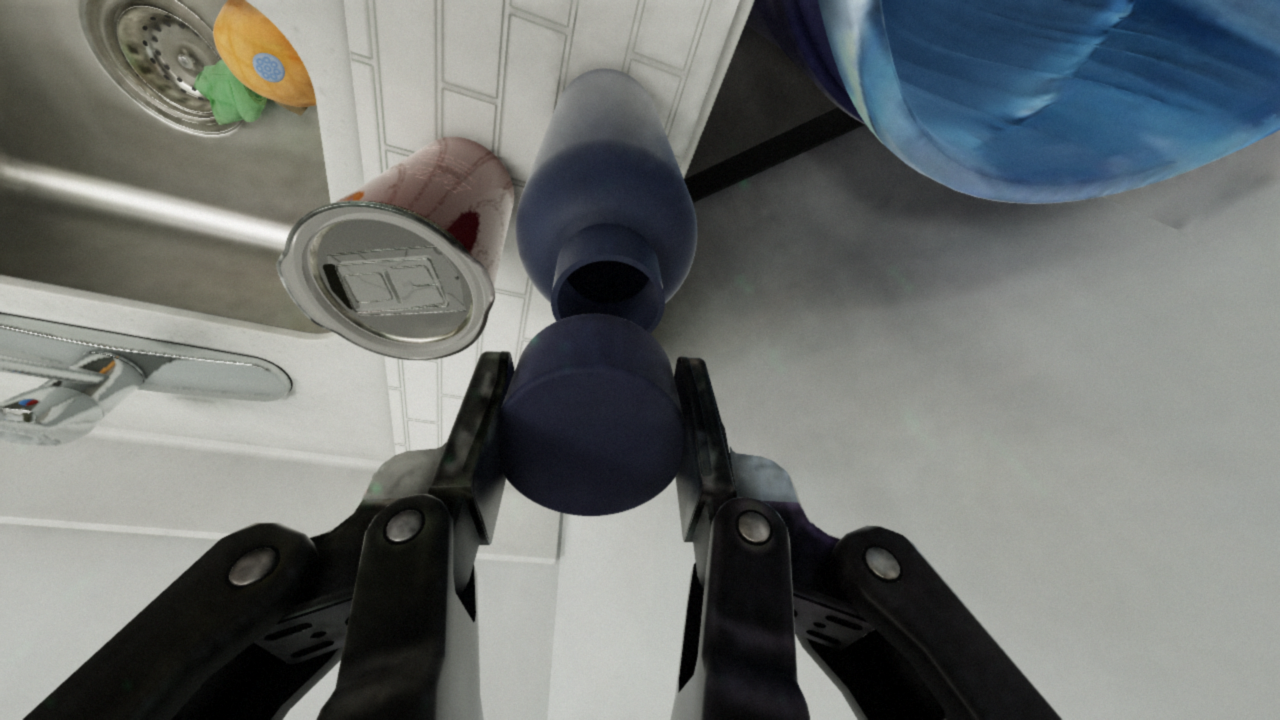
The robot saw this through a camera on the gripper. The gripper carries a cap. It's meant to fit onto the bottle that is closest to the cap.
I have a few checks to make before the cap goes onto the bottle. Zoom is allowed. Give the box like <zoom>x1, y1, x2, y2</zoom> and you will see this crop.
<zoom>430, 210, 760, 540</zoom>
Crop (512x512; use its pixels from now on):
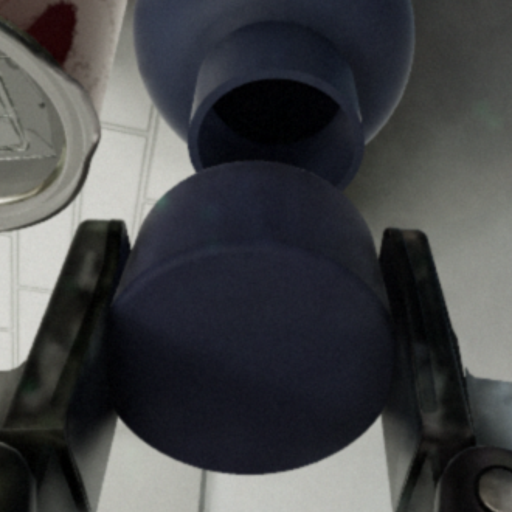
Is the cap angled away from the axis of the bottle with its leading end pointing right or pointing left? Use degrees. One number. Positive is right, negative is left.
1
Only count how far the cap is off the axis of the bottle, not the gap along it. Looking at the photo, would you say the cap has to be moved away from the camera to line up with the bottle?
No
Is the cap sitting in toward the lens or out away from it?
out
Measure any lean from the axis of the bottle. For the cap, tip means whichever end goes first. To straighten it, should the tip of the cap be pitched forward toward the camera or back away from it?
The tip should be pitched forward toward the camera.
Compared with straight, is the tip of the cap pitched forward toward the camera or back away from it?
The tip is pitched back away from the camera.
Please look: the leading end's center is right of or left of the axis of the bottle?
left
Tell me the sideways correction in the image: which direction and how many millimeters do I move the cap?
Right, 3.6 mm
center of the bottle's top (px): x=277, y=149
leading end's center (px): x=257, y=269
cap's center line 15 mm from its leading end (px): x=254, y=320
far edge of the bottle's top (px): x=275, y=216
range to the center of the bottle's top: 13.7 cm
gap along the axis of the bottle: 30.4 mm
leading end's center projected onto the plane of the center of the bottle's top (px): x=259, y=167
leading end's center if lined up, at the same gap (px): x=278, y=250
